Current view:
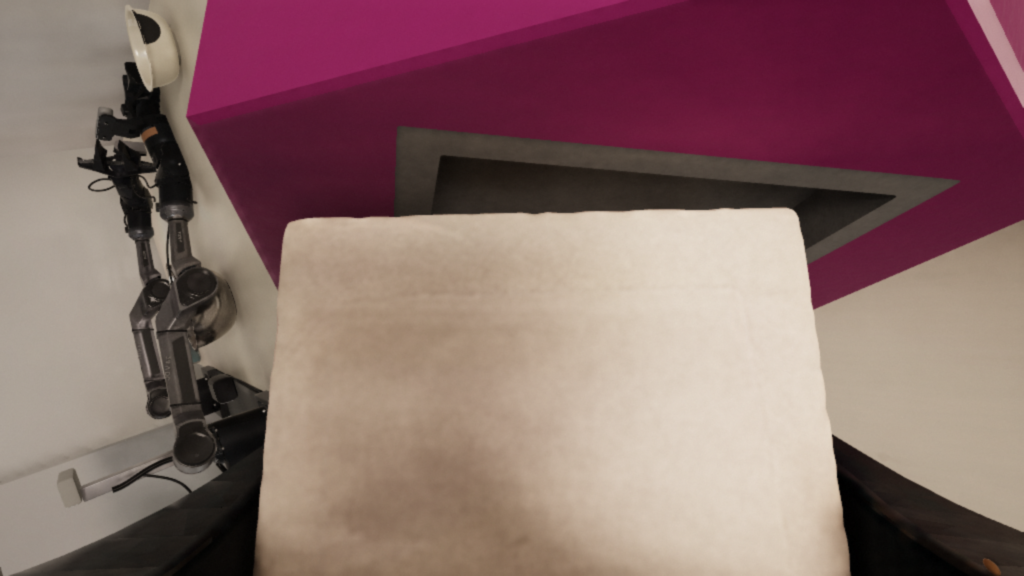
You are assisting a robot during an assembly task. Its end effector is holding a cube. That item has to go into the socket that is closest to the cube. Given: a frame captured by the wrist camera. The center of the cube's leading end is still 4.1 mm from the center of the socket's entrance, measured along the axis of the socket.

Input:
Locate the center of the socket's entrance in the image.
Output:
(604, 264)
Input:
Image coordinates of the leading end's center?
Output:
(534, 279)
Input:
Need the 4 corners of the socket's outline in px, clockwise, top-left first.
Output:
(440, 154), (899, 195), (685, 319), (415, 309)
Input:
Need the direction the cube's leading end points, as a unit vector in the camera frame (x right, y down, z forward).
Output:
[-0.02, -0.97, 0.25]
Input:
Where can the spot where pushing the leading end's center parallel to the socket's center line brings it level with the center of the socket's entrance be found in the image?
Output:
(534, 262)
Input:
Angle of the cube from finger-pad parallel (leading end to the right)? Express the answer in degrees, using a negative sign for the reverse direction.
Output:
-1.0
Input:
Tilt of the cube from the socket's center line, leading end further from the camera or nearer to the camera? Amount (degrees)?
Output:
4.3° nearer
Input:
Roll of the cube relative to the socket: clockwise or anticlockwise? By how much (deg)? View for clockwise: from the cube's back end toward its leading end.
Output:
12.4° anticlockwise
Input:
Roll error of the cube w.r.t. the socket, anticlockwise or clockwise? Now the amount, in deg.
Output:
12.4° anticlockwise
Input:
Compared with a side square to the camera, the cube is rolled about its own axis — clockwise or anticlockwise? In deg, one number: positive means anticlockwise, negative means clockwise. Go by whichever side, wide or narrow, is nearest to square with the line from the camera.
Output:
-1.7
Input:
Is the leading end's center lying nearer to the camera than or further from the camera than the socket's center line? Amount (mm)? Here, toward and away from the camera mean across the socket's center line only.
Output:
4 mm nearer
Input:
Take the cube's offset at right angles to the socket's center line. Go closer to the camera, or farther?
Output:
Farther.
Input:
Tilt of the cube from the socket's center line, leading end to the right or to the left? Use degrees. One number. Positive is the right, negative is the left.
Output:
0.5
